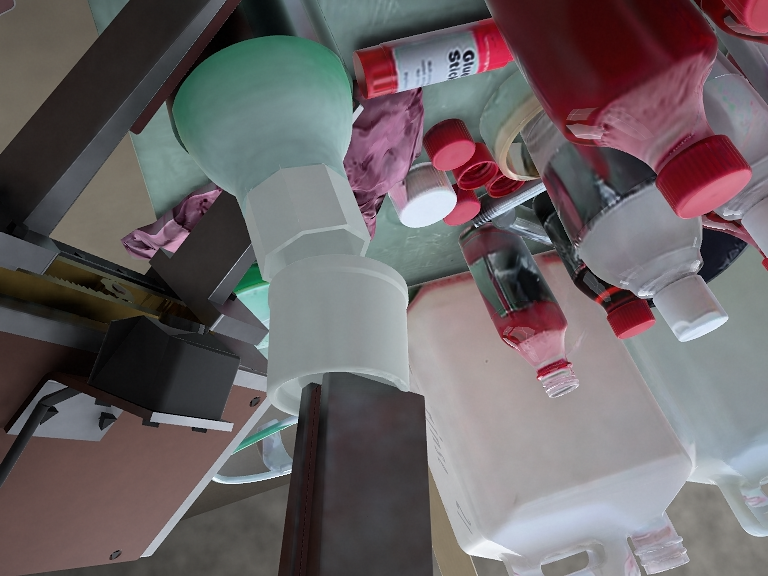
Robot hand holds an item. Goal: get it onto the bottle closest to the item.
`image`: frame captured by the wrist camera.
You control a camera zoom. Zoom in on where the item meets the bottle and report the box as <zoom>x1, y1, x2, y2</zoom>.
<zoom>180, 160, 420, 400</zoom>
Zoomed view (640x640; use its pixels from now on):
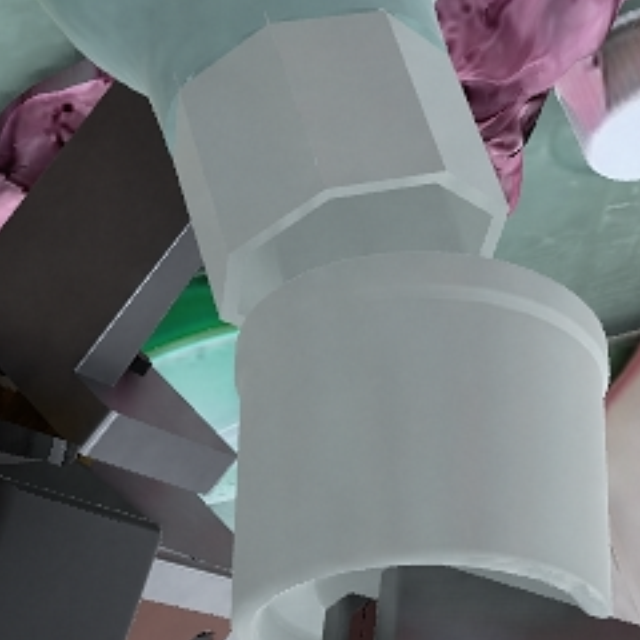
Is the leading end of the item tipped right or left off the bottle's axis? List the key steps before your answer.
Leading end at [423, 343]
10 mm back along its center line: [422, 448]
If it were straight, that would be at [459, 446]
The difference has a component of 35.0 px left
At about 12.24 px/mm, that's 35.0 / 12.24 = 2.9 mm
Its back end leans asin(2.9 / 10) = 17° that way, so its leading end points right
So: right
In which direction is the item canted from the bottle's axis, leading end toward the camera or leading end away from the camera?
away
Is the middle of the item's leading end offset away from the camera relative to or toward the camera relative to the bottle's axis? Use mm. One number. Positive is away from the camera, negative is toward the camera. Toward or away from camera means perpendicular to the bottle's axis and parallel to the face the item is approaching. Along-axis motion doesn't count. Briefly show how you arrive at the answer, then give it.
Leading end at [423, 343], bottle at [365, 264]
Gap along the axis ≈ 6.6 mm
Pushed straight on, it lands at [400, 279]
Its miss has a component of 25.1 px away from the camera
Scale that way ≈ 5.78 px/mm
Offset = 25.1 / 5.78 = 4.3 mm
So: 4.3
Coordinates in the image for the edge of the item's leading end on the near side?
[394, 239]
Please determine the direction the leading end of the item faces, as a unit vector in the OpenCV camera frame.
[-0.04, -0.85, 0.52]
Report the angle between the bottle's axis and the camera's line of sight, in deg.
60 deg
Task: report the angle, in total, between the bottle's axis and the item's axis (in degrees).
18 deg
